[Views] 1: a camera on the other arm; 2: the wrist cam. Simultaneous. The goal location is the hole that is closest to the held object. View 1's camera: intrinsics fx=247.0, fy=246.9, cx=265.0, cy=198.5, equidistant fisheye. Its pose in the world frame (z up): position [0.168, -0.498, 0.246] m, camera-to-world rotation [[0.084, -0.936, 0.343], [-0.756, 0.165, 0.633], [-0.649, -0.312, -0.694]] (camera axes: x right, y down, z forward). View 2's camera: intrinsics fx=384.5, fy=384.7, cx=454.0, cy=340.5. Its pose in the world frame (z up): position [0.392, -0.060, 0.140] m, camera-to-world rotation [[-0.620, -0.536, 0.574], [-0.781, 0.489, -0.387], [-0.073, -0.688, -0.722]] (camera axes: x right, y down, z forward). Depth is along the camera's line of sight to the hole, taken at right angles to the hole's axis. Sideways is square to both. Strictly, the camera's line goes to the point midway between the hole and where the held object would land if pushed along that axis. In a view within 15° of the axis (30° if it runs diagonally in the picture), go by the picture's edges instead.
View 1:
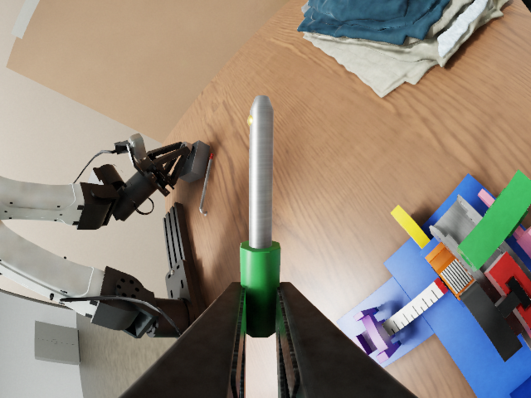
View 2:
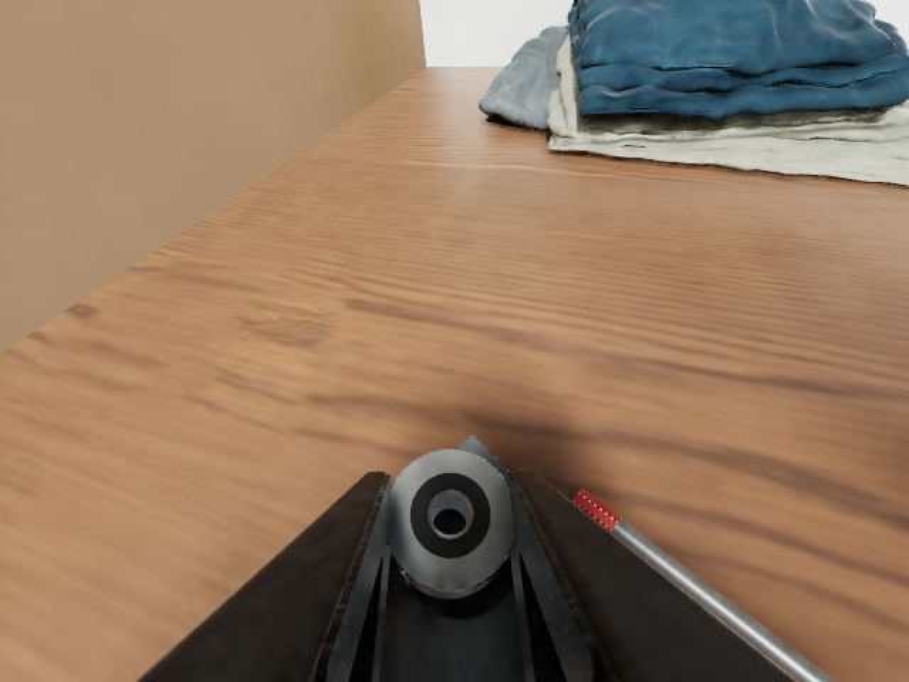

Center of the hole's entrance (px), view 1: (190, 152)
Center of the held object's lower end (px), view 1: (188, 149)
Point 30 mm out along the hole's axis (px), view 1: (178, 146)
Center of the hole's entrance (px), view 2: (459, 545)
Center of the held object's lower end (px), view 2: (449, 527)
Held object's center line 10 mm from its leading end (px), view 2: (450, 517)
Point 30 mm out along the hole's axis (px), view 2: (450, 500)
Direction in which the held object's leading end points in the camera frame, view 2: [-0.03, 0.62, 0.78]
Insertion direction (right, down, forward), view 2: [0.07, 0.69, 0.72]
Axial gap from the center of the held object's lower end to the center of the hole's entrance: 6.5 mm
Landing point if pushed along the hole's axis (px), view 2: (451, 536)
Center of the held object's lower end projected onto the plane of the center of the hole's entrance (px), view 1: (190, 151)
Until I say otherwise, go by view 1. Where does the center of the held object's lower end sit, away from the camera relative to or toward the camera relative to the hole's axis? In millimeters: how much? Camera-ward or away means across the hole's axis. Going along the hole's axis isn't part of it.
Away, 1.9 mm
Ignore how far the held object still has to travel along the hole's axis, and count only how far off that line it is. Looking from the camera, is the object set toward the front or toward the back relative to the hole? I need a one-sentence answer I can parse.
It is set toward the back.
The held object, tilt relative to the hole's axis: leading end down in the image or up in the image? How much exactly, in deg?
Up, 6 degrees
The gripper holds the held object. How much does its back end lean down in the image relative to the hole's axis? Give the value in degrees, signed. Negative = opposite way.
6
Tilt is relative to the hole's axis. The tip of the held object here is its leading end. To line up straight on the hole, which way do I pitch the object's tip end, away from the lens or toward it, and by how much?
Toward the lens, 5°
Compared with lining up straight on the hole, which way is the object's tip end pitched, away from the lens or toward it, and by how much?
Away from the lens, 5°
